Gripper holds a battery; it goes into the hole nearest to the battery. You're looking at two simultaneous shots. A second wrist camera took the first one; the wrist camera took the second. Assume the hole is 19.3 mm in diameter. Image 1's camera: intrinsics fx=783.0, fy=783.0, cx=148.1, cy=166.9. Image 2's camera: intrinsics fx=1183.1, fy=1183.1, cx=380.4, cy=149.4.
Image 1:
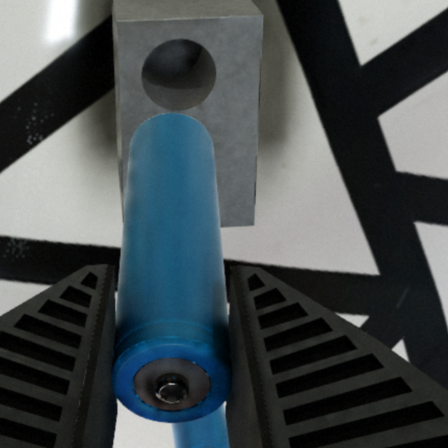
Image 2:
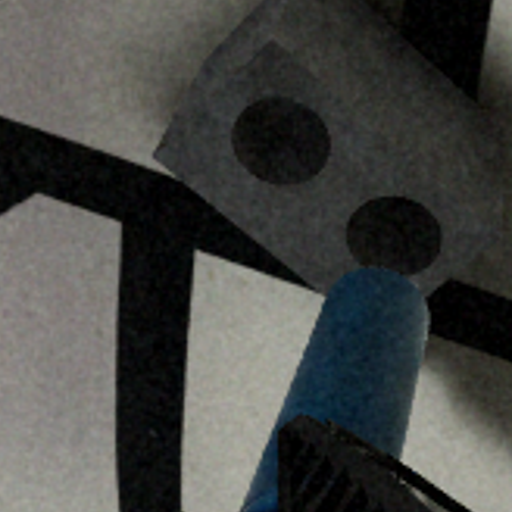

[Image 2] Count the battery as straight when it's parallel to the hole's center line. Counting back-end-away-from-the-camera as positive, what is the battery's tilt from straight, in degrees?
-9 degrees
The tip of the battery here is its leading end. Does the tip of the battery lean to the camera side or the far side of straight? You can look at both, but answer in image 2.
It leans to the far side, by 9°.
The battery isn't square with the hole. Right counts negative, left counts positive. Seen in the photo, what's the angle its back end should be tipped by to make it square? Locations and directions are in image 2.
-3°
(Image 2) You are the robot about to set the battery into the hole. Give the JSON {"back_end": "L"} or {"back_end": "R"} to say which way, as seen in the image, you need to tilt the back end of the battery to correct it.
{"back_end": "R"}
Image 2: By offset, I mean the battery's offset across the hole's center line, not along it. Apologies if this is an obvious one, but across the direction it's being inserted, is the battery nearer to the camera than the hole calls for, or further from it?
nearer
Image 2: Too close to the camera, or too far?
Too close.
